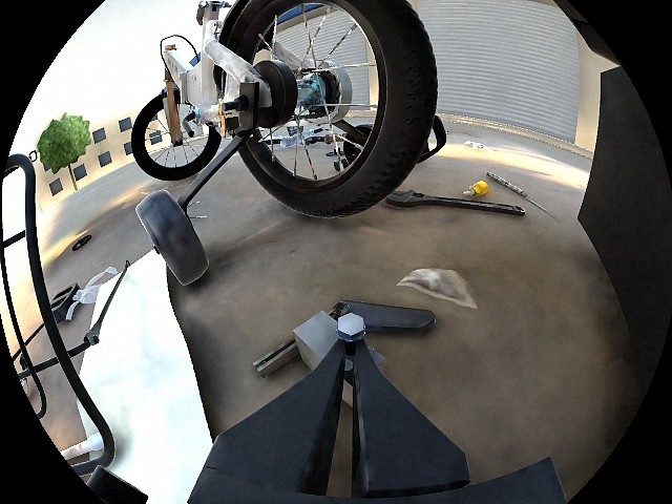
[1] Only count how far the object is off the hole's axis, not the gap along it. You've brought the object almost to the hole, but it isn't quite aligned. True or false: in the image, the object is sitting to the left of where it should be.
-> False

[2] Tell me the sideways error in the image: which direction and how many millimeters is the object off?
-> Right, 2.2 mm

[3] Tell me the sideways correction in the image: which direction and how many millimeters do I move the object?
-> Left, 2.2 mm

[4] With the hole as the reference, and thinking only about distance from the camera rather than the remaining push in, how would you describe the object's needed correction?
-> Closer to the camera

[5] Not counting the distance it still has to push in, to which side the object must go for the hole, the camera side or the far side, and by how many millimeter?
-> To the camera side, 1.7 mm.

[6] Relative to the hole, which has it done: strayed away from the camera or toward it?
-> away

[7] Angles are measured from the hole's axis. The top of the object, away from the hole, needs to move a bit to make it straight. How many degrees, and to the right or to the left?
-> 2° to the left
